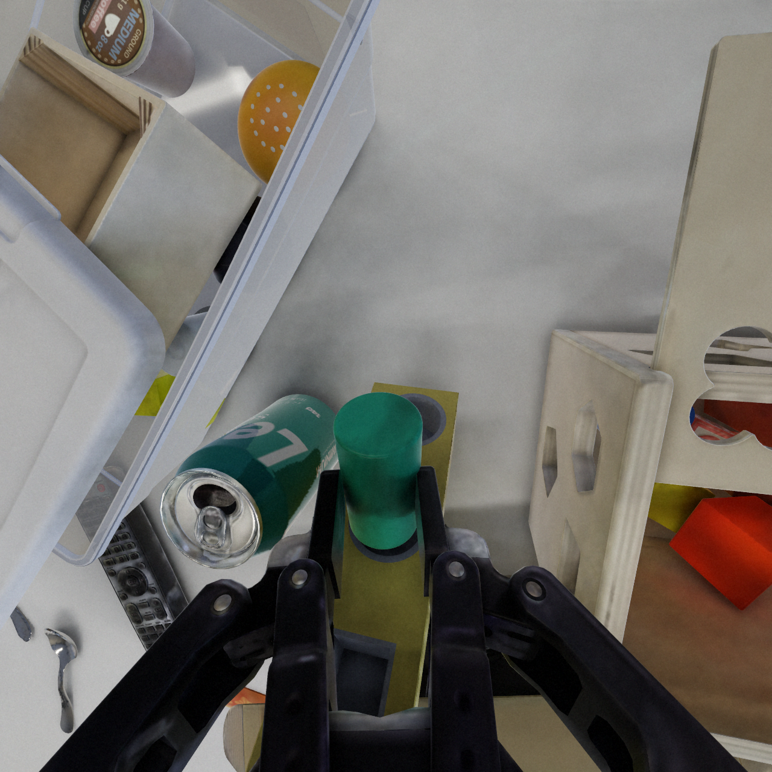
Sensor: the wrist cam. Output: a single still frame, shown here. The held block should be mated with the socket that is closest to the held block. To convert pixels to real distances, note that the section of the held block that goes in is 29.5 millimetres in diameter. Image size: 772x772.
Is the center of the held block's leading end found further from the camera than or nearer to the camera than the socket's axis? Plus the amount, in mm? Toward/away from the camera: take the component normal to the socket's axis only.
0 mm
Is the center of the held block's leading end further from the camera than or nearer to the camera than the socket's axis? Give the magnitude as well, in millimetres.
0 mm
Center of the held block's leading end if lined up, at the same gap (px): (388, 515)
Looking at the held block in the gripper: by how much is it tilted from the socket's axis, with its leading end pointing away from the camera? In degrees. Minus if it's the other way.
-5
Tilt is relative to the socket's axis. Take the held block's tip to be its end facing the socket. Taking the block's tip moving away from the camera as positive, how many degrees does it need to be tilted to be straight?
5°
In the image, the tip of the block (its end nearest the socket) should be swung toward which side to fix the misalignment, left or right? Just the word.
right
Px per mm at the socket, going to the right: 2.3
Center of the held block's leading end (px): (384, 517)
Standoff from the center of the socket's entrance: 5 mm
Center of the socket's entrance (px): (389, 520)
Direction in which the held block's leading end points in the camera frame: [0.04, 0.74, 0.67]
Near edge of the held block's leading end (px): (388, 550)
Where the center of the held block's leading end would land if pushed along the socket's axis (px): (384, 522)
